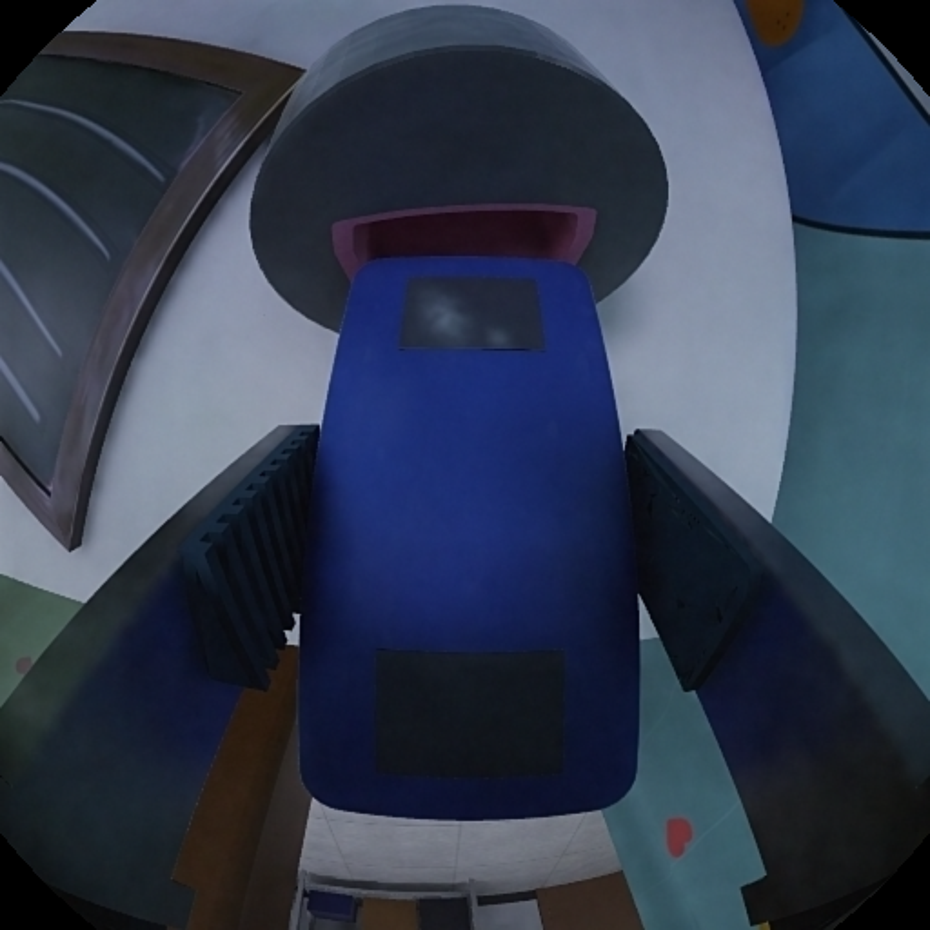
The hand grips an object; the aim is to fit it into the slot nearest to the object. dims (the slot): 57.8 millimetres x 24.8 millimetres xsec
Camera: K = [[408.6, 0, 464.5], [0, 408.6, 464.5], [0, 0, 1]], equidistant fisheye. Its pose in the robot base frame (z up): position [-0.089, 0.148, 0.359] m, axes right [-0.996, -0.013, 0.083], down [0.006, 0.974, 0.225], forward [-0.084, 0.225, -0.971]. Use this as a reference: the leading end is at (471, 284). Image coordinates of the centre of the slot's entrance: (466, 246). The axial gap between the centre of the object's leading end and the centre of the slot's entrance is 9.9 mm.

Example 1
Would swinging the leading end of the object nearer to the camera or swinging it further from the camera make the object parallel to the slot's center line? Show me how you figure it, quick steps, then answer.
If it were straight, the object would be seen about 51° from end-on
It's seen about 43° from end-on
Its rear end leans 51 - 43 = 8° nearer to the camera, so its leading end points further from the camera
Final answer: Nearer
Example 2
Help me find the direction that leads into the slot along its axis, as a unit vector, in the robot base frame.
[0.10, -0.88, -0.46]
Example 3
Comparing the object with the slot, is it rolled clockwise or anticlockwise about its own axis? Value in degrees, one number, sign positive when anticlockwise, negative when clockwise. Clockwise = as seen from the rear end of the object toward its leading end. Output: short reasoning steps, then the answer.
Across its leading end, its midline runs from (373, 286) to (568, 288)
Matched to the slot, that would run from (373, 285) to (568, 290)
So it's rolled about 1° anticlockwise
Final answer: 1
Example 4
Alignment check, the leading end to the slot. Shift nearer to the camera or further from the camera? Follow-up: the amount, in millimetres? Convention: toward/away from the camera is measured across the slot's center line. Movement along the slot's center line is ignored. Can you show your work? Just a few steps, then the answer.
Leading end at (471, 284), slot at (466, 246)
Gap along the axis ≈ 9.9 mm
Pushed straight in, it lands at (466, 257)
Its miss has a component of 10.4 px further from the camera
Scale that way ≈ 2.52 px/mm
Offset = 10.4 / 2.52 = 4.1 mm
Final answer: Nearer, 4.1 mm
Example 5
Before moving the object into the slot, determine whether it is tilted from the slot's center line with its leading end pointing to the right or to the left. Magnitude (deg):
Right, 7 deg
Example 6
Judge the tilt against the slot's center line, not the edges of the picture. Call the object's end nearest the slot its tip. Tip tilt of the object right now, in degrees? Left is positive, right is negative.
-7°
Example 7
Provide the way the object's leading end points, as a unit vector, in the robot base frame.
[-0.05, -0.83, -0.56]
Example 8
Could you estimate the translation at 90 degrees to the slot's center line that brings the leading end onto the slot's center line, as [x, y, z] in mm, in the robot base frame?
[0.3, -1.9, 3.7]
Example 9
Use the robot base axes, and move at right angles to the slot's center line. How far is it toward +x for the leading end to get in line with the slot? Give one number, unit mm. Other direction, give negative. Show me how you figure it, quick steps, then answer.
Move to the right ≈ 0.6 mm, along [-0.98, -0.18, 0.13]
Move further from the camera ≈ -4.1 mm, along [-0.20, 0.44, -0.88]
x: 0.6 × -0.98 + -4.1 × -0.2 = 0.2 mm
Final answer: 0.2
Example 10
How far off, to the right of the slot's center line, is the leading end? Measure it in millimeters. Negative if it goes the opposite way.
-0.6
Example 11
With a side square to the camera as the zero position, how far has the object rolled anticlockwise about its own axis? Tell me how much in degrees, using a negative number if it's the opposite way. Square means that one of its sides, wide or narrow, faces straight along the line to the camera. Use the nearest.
-1
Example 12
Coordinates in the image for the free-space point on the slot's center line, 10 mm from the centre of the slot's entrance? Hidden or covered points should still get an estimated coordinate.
(471, 274)
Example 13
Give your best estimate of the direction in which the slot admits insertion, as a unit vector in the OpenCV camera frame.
[-0.12, -0.96, 0.24]
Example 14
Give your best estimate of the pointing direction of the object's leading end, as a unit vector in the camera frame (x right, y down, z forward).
[0.01, -0.93, 0.36]
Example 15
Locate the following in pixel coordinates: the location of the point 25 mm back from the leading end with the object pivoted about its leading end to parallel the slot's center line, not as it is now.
(485, 368)
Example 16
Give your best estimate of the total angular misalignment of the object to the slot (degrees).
10 deg
